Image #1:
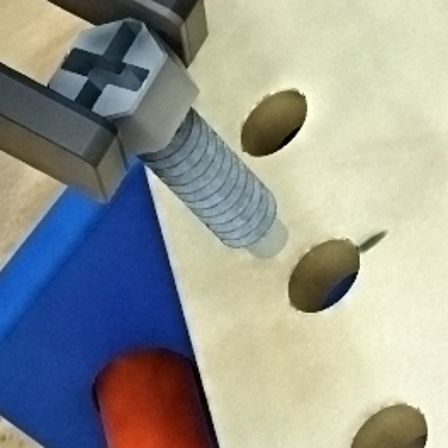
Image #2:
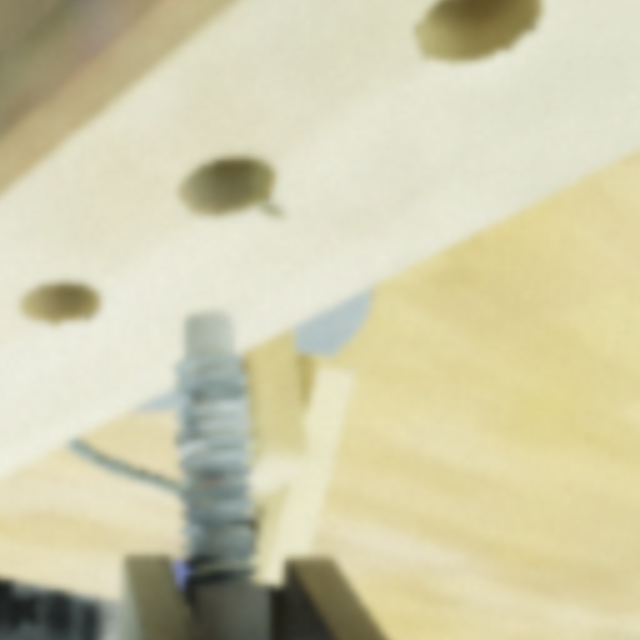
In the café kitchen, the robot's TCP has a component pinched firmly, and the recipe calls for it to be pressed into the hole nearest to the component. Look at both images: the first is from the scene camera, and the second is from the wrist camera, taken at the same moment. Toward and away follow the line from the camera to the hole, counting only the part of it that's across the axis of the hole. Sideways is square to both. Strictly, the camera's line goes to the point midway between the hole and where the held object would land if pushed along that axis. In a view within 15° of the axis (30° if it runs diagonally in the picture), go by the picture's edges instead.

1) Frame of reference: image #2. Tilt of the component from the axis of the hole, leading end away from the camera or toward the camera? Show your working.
If it were straight, the component would be seen about 62° from end-on
It's seen about 71° from end-on
Its tail end leans 71 - 62 = 9° away from the camera, so its leading end points toward the camera
=> toward

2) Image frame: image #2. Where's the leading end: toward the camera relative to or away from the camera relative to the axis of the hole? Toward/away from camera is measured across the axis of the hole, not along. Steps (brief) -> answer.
Image #2: leading end at [208, 318], hole at [227, 188]
Image #1: leading end at [269, 240], hole at [322, 274]
Let g be the gap along the axis, d the offset away from image #2's camera, and s the offset to the right in image #2
s ≈ -4.8 mm
In image #2 it looks 17.8 mm out along the axis: 0.83 g + 0.56 d + 0.01 s = 17.8
In image #1 it looks 9.9 mm out along the axis: 0.75 g - 0.57 d + 0.34 s = 9.9
Solving: g = 18.6 mm, d = 4.3 mm
=> away

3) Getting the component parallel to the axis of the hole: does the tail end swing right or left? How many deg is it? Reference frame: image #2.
right, 3 degrees
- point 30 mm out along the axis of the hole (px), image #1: [218, 177]
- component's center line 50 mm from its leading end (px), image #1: [109, 74]
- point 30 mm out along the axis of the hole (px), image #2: [247, 370]
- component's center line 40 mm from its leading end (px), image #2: [221, 583]
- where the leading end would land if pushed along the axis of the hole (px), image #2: [197, 210]
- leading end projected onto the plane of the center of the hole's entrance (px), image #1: [333, 299]

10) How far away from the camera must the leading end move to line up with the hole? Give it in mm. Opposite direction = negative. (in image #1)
6.2
